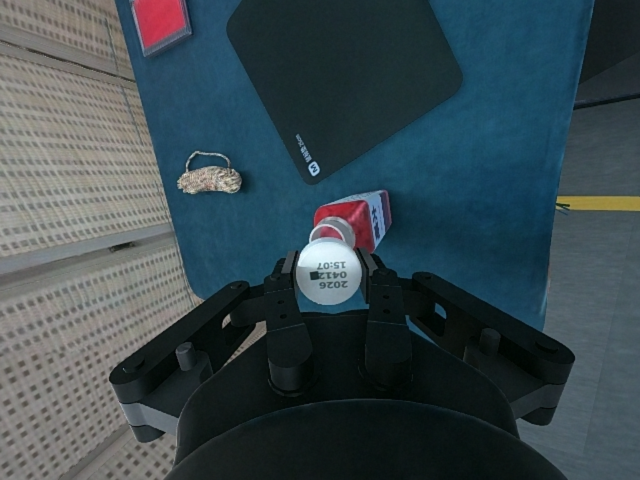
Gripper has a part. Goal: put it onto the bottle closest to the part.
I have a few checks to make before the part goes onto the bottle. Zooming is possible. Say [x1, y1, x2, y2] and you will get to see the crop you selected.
[240, 160, 400, 320]
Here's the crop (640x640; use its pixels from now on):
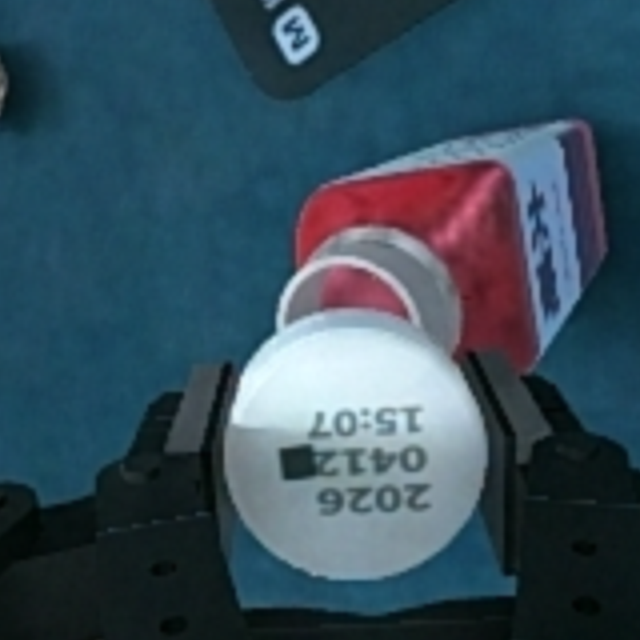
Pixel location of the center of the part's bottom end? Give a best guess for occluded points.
[351, 426]
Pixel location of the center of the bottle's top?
[347, 333]
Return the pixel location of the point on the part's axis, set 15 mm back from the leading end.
[355, 455]
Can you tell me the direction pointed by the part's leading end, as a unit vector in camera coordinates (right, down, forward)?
[0.00, -0.17, 0.99]
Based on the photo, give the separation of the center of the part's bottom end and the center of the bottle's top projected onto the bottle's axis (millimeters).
42 mm
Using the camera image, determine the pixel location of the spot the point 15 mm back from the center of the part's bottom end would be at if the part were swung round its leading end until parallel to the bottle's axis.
[314, 463]
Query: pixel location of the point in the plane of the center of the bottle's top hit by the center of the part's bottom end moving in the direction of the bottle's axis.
[428, 350]
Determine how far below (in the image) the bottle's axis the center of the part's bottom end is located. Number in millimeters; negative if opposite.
+1
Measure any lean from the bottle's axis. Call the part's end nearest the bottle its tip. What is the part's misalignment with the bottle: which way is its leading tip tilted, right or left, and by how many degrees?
Left, 24 degrees
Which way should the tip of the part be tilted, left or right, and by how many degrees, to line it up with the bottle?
Right, 24 degrees
